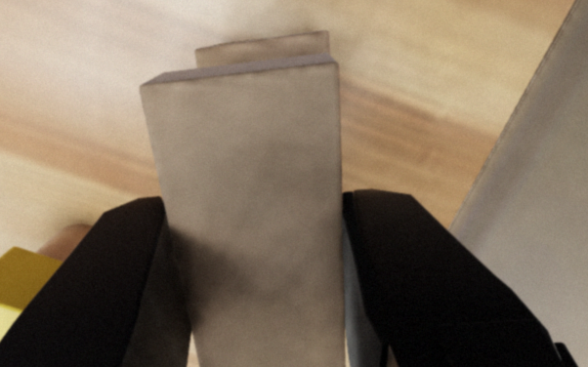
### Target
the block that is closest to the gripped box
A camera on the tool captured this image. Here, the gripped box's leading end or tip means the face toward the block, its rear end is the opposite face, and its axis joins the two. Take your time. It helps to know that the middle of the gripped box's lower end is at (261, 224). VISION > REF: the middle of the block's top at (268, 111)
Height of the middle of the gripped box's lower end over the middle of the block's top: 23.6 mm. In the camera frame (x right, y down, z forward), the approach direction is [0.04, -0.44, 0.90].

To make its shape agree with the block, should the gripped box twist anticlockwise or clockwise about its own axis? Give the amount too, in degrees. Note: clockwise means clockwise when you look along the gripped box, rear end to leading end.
anticlockwise, 0.6 degrees
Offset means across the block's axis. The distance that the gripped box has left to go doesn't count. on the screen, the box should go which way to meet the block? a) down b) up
b
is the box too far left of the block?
yes
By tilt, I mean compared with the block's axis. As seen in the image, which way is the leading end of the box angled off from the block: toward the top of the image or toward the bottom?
top
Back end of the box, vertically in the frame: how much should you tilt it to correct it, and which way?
2.5°, up
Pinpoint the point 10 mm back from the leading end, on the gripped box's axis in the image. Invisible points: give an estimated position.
(259, 247)
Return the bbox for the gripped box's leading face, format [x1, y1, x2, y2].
[160, 51, 338, 346]
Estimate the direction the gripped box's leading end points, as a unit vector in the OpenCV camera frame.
[0.07, -0.48, 0.88]
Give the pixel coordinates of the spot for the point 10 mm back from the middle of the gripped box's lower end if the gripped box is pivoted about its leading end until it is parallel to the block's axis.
(261, 245)
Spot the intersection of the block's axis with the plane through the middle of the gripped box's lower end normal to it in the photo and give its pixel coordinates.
(268, 131)
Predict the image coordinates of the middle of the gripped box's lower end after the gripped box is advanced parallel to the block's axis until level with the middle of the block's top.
(263, 188)
